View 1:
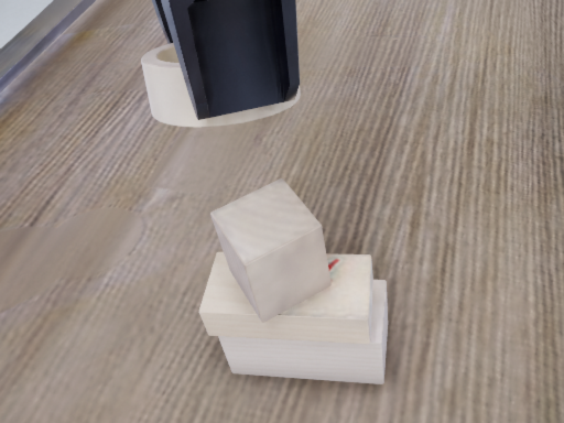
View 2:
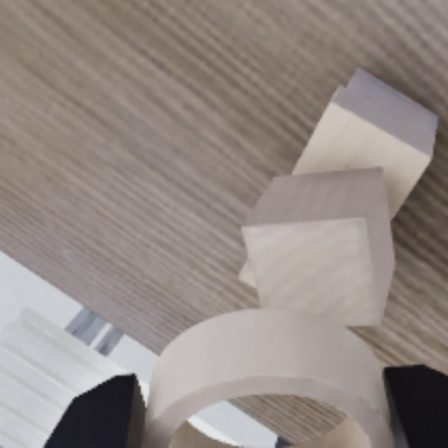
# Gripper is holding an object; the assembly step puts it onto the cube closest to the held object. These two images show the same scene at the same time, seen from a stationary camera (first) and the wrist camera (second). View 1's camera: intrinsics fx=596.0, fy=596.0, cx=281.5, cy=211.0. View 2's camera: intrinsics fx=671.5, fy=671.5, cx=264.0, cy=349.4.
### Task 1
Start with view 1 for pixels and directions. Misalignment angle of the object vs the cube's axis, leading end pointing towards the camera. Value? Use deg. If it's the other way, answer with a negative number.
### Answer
16.9

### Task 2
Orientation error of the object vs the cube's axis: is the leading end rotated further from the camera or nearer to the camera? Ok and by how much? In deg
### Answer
Nearer, 16.9°

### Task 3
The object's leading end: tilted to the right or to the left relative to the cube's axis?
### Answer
Left

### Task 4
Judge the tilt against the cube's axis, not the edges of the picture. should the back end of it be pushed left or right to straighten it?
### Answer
left

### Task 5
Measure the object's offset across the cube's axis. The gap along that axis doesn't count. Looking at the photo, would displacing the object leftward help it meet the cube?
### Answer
No

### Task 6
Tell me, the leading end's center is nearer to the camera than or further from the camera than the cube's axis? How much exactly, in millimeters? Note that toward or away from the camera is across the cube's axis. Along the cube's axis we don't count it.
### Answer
Further, 1.1 mm
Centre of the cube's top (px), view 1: (264, 218)
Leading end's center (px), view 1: (226, 102)
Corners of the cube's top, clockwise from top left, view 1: (207, 210), (282, 176), (324, 225), (243, 266)
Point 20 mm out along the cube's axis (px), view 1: (252, 172)
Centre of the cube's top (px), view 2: (311, 277)
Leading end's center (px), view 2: (267, 393)
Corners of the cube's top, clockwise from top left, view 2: (239, 226), (367, 216), (380, 327), (263, 329)
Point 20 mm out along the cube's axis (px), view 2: (292, 324)
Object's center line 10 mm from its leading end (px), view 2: (268, 436)
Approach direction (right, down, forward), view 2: [0.26, -0.58, 0.77]
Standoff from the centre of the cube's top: 45.6 mm
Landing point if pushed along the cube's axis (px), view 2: (316, 270)
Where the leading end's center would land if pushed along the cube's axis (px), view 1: (257, 217)
